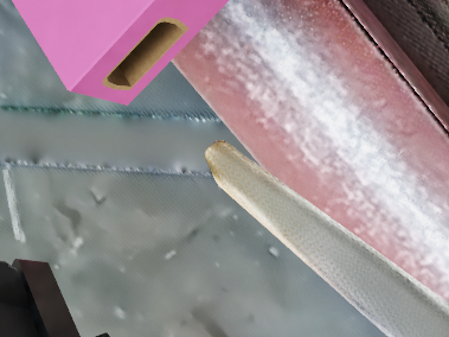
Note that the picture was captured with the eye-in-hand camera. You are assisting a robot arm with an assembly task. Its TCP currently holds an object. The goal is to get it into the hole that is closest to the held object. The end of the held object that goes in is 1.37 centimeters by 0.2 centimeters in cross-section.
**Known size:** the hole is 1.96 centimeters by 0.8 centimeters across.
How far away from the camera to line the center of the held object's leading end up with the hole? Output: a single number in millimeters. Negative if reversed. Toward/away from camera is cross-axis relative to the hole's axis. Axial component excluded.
-2.0
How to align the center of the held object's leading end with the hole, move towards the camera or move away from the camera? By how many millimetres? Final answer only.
2.0 mm towards
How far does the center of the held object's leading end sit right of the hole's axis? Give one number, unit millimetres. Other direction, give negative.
0.2
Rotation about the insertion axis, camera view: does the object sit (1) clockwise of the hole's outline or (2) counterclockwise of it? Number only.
2
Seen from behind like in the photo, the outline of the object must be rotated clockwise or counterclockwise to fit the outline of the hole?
clockwise
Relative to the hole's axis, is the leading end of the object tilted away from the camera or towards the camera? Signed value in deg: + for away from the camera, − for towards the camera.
1
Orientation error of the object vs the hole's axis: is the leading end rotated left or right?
Left
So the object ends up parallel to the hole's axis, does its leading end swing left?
No
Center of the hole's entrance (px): (144, 55)
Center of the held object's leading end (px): (207, 147)
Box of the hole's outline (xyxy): [103, 18, 186, 88]
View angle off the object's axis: 63°
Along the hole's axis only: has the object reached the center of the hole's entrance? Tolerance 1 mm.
No
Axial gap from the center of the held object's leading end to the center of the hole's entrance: 25.1 mm
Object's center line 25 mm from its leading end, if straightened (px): (268, 241)
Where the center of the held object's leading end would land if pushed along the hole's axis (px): (149, 59)
